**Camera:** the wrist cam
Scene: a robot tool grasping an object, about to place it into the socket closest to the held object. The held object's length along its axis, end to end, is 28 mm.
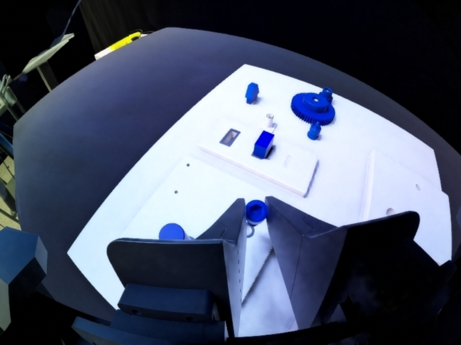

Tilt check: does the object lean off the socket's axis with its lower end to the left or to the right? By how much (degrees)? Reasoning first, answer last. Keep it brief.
Lower end at [253, 220]
20 mm back along its center line: [255, 214]
If it were straight, that would be at [256, 209]
The difference has a component of 0.0 px to the left
At about 1.74 px/mm, that's 0.0 / 1.74 = 0.0 mm
Its upper end leans asin(0.0 / 20) = 0° that way
=> 0°
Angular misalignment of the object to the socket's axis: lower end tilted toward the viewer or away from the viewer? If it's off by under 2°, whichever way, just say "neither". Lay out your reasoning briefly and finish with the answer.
If it were straight, the object would be seen about 20° from end-on
It's seen about 12° from end-on
Its upper end leans 20 - 12 = 8° toward the viewer, so its lower end points away from the viewer
=> Away
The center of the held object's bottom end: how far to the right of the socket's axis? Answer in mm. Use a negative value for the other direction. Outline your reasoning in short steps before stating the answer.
Lower end at [253, 220], socket at [246, 230]
Gap along the axis ≈ 24.8 mm
Pushed straight in, it lands at [250, 231]
Its miss has a component of 3.9 px to the right
Scale that way ≈ 1.28 px/mm
Offset = 3.9 / 1.28 = 3.0 mm
=> 3.0
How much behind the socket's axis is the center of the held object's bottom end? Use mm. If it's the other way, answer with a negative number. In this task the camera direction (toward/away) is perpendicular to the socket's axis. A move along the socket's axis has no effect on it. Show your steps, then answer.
Lower end at [253, 220], socket at [246, 230]
Gap along the axis ≈ 24.8 mm
Pushed straight in, it lands at [250, 231]
Its miss has a component of 0.1 px toward the viewer
Scale that way ≈ 1.21 px/mm
Offset = 0.1 / 1.21 = 0.1 mm
=> -0.1
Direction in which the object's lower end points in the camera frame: [0.05, 0.42, 0.90]
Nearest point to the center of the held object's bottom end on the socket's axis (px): [248, 219]
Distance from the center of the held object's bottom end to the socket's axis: 3.1 mm
